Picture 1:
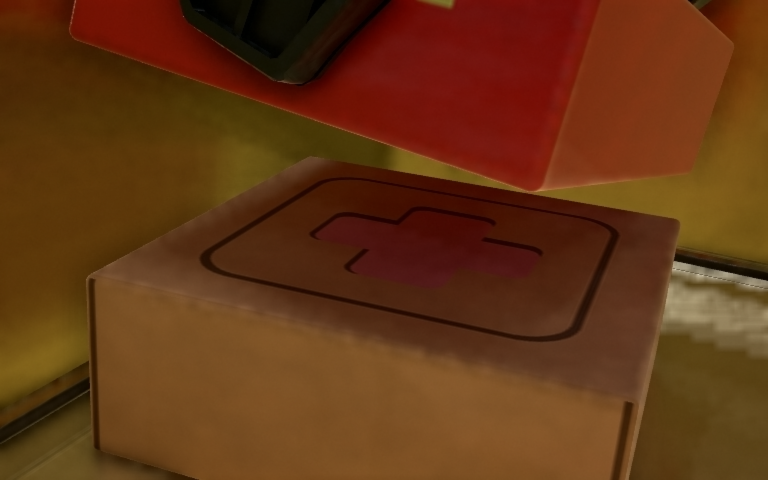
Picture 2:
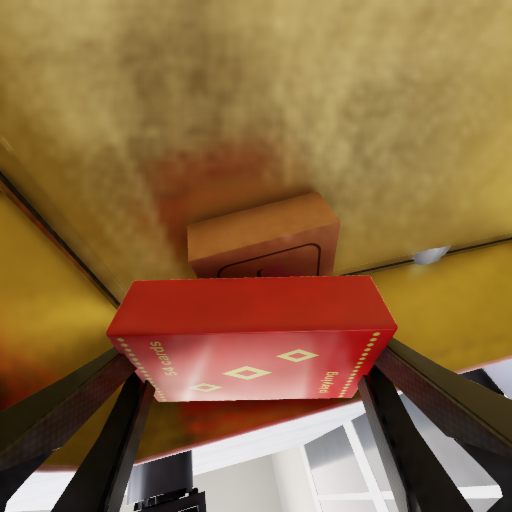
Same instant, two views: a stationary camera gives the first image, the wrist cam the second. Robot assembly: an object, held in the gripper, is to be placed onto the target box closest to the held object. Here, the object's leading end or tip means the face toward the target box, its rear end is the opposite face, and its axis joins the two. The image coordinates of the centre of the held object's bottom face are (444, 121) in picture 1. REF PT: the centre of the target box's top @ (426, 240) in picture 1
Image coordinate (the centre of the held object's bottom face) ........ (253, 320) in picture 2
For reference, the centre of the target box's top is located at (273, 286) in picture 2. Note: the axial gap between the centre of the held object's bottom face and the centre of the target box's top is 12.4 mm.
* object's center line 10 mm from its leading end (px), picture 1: (465, 47)
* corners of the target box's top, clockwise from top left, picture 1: (78, 272), (307, 150), (684, 216), (643, 406)
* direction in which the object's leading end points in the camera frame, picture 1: [-0.26, 0.94, 0.21]
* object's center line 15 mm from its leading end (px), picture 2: (253, 354)
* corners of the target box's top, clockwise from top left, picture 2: (186, 261), (342, 219), (329, 302), (226, 331)
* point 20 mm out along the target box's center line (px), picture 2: (286, 325)
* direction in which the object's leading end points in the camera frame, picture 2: [-0.01, -0.64, 0.76]
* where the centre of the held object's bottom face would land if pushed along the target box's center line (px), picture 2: (247, 297)
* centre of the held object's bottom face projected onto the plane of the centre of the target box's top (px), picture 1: (435, 209)
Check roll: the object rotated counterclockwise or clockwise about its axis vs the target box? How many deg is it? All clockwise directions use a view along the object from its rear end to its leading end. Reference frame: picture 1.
8 degrees clockwise
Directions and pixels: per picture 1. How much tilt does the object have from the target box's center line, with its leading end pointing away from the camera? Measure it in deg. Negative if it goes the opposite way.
-8
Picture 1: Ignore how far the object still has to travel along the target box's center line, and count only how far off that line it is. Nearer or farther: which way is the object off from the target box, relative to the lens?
Farther
